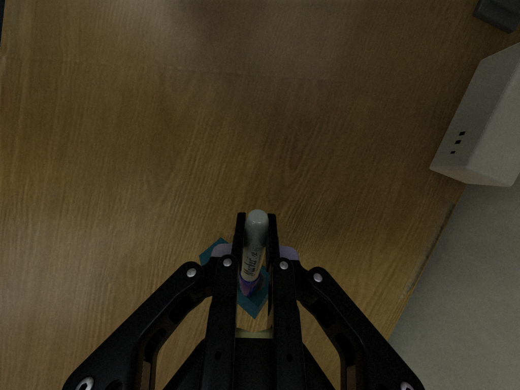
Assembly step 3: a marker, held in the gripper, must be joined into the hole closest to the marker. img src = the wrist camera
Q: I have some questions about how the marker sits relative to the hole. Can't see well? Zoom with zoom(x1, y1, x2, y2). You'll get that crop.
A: zoom(180, 240, 280, 340)
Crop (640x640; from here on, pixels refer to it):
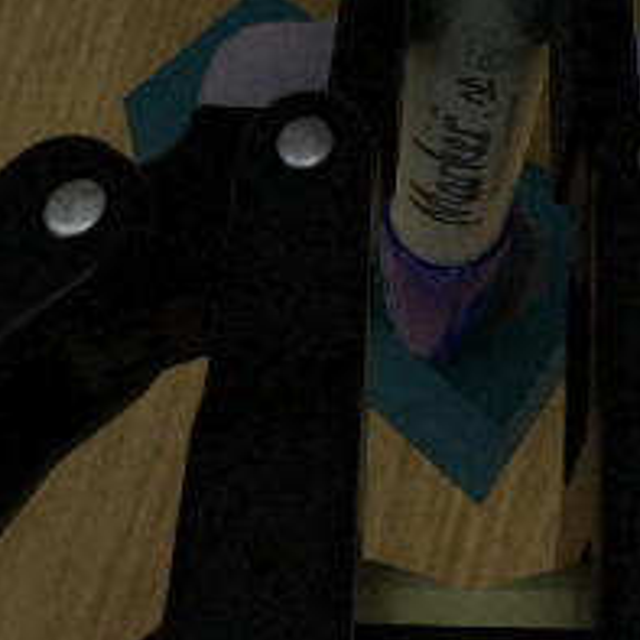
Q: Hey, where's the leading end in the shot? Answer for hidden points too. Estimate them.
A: (432, 314)
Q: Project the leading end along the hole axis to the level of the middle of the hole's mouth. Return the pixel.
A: (431, 320)
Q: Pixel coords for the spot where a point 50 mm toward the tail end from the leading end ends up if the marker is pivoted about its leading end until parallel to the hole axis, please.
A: (453, 177)
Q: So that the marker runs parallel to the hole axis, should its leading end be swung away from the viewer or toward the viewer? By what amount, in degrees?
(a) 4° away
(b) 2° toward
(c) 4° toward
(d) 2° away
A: b
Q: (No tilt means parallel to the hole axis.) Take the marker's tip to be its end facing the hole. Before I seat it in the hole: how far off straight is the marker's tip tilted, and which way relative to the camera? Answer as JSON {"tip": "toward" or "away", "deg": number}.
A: {"tip": "away", "deg": 2}
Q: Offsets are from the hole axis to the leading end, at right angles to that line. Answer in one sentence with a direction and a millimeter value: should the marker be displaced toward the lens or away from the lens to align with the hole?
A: It should be displaced 13.5 mm away from the lens.
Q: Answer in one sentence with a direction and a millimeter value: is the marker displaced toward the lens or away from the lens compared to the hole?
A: It is displaced 13.5 mm toward the lens.
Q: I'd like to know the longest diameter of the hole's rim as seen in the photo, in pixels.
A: 132 px
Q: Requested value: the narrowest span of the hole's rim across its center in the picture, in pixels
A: 128 px
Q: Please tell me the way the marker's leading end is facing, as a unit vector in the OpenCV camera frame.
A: [-0.10, 0.75, 0.65]
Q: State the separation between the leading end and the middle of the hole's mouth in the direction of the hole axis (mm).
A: 2.7 mm
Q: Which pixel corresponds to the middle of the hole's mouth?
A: (472, 253)
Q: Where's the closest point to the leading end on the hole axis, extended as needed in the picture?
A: (473, 246)
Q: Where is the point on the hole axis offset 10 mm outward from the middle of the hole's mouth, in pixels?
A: (476, 228)
